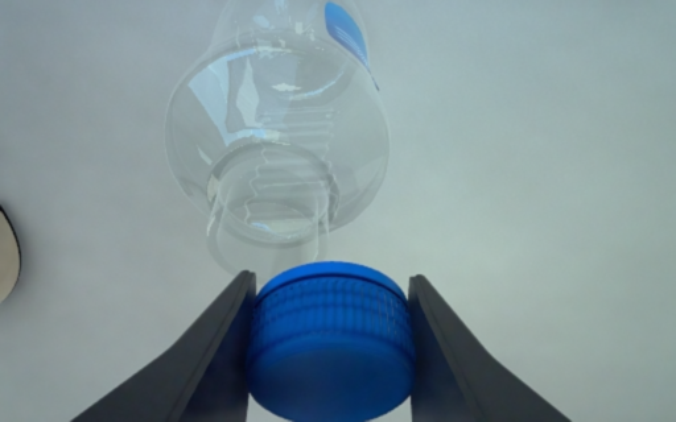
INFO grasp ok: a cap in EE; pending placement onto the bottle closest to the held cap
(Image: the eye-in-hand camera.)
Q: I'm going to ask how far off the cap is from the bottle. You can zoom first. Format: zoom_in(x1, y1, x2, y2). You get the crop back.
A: zoom_in(140, 2, 560, 422)
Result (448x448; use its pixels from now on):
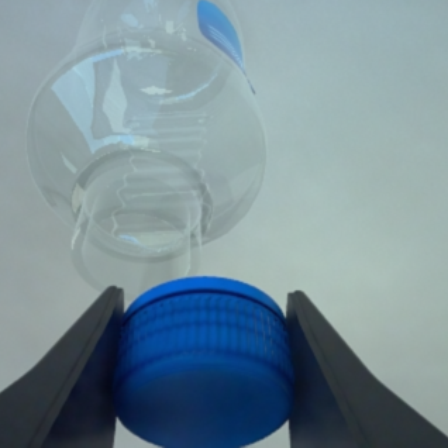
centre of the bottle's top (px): [136, 257]

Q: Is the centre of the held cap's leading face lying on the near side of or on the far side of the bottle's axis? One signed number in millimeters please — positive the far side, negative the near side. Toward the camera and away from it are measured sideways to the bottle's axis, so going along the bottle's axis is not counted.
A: 6.3

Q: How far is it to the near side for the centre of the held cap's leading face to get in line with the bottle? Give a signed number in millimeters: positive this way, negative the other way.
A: 6.3

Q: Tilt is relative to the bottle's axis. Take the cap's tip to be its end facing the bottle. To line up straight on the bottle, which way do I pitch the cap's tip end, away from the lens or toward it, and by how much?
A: Away from the lens, 3°

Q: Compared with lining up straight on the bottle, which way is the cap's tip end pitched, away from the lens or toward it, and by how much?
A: Toward the lens, 3°
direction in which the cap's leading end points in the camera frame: [-0.02, -0.65, 0.76]
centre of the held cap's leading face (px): [203, 332]
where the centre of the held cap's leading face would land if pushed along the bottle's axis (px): [202, 282]
